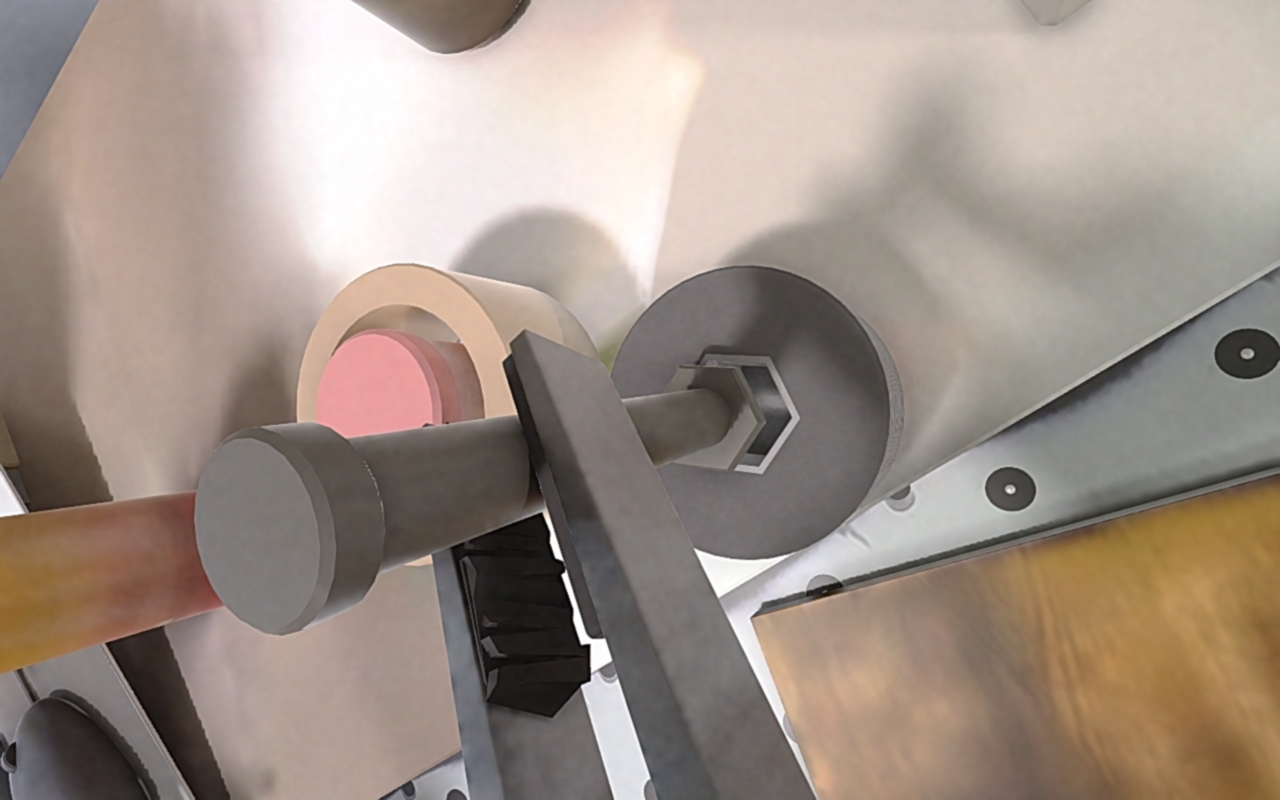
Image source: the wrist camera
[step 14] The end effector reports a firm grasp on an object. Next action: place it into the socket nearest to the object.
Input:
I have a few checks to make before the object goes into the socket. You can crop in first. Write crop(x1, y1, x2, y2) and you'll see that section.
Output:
crop(350, 150, 870, 670)
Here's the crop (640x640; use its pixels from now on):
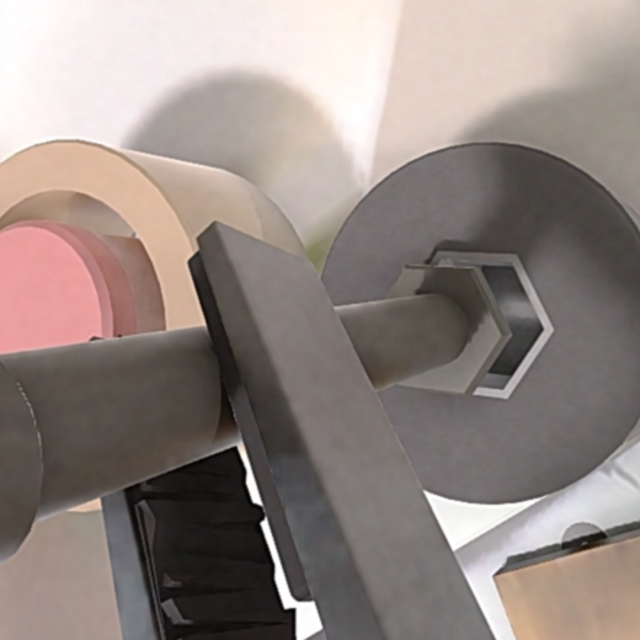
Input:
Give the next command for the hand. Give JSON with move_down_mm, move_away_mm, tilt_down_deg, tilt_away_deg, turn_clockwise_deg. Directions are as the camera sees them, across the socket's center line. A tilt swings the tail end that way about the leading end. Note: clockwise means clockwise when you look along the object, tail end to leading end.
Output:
{"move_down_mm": -0.6, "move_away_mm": -4.9, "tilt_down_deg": -3, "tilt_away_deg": 1, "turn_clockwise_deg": 0}
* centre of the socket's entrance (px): (471,323)
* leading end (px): (443,327)
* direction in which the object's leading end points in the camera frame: [0.43, -0.05, 0.90]
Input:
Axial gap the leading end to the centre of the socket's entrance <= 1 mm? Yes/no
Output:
no
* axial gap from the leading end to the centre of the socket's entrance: 0.66 cm
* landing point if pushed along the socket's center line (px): (453,327)
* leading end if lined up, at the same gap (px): (463,323)
